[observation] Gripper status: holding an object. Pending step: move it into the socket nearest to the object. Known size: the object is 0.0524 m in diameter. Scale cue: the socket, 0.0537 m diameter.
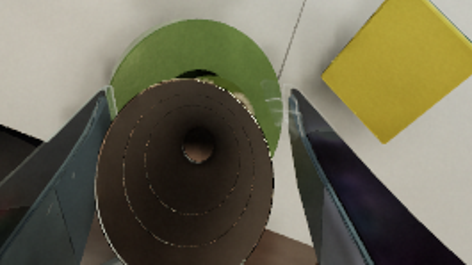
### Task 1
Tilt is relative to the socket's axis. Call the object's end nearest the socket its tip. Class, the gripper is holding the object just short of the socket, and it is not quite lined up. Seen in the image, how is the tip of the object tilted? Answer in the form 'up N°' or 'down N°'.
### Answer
down 11°
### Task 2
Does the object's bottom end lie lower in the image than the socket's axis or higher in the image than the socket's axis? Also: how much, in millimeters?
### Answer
Higher, 1 mm
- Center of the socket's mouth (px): [197, 113]
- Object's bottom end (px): [209, 124]
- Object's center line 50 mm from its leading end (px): [203, 135]
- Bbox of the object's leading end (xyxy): [164, 75, 256, 178]
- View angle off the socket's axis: 18°
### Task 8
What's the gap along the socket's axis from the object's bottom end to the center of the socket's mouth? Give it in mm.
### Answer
Hard to tell at this size: about 21 to 47 mm. A closer look would settle it.
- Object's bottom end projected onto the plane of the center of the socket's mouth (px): [199, 111]
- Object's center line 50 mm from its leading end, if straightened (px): [236, 159]
